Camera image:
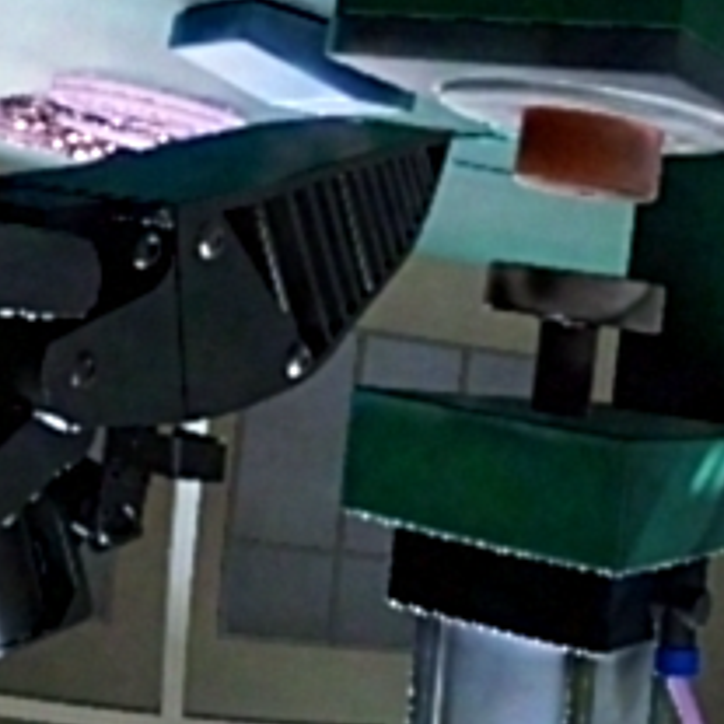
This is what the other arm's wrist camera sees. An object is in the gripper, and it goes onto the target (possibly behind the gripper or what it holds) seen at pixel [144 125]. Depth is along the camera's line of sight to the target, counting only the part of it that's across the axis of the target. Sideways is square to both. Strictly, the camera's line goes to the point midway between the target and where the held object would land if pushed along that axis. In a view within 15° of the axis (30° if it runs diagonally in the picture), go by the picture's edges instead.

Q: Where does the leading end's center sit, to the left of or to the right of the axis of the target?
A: right
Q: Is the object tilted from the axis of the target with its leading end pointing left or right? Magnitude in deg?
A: 3 degrees right
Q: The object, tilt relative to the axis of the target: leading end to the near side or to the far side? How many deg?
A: 4 degrees to the near side
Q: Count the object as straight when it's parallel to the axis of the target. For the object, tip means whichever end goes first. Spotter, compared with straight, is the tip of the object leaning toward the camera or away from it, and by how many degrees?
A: Toward the camera, 4°
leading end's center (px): [157, 138]
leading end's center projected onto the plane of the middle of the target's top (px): [159, 127]
